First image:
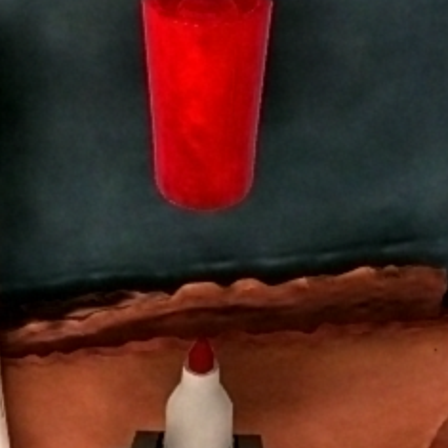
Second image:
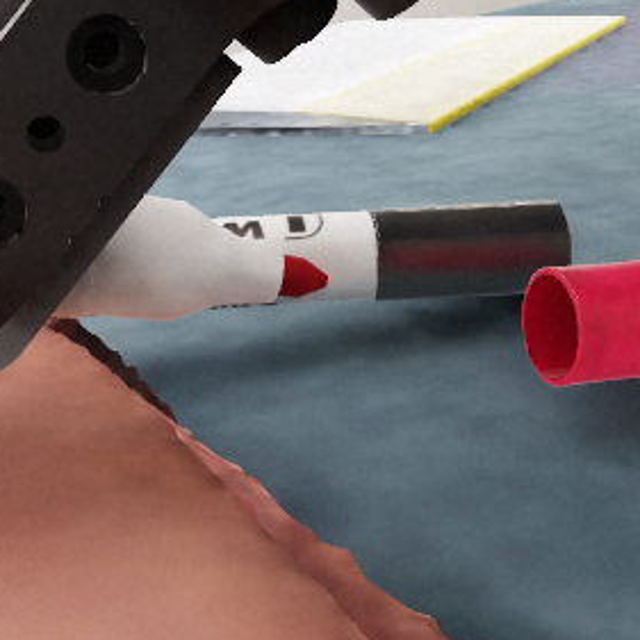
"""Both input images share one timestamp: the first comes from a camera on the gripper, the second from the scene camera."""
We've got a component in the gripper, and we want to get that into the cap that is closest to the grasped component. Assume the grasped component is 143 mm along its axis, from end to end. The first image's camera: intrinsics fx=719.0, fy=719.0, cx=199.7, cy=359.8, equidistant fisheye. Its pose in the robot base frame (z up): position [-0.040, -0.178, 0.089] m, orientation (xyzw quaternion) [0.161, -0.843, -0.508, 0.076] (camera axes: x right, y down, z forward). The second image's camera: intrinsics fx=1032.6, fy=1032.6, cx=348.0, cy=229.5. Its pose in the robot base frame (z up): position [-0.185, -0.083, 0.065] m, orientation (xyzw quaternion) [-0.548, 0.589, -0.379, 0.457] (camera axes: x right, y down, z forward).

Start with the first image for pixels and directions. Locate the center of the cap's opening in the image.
(204, 180)
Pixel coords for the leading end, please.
(202, 339)
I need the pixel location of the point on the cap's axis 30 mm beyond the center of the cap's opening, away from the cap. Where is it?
(201, 307)
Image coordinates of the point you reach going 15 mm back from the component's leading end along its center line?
(199, 399)
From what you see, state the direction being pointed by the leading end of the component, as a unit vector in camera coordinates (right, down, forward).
[0.03, -0.75, -0.66]
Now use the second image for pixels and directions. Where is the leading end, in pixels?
(325, 280)
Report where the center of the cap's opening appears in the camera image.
(550, 326)
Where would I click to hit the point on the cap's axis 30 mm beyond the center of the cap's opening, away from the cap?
(316, 348)
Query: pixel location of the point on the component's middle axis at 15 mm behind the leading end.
(193, 263)
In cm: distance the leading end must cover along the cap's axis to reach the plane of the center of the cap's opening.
2.9 cm
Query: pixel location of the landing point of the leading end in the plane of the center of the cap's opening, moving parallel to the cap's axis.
(556, 264)
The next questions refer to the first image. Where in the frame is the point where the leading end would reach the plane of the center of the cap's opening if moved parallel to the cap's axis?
(204, 214)
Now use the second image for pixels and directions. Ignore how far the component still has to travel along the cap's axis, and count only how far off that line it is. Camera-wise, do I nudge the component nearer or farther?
farther
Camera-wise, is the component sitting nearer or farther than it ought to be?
nearer
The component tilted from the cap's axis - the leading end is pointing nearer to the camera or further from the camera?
further
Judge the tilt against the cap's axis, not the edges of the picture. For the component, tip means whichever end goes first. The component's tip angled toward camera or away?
away
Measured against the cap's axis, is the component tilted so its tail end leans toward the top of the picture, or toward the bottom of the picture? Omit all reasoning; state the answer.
up
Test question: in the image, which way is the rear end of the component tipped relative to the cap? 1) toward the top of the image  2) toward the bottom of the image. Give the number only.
1
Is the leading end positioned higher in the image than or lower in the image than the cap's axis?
higher
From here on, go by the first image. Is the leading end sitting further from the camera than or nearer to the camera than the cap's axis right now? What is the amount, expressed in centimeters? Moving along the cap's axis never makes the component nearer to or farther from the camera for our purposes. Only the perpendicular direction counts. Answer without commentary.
0.8 cm nearer
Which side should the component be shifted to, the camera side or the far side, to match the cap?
The far side, 8 mm.
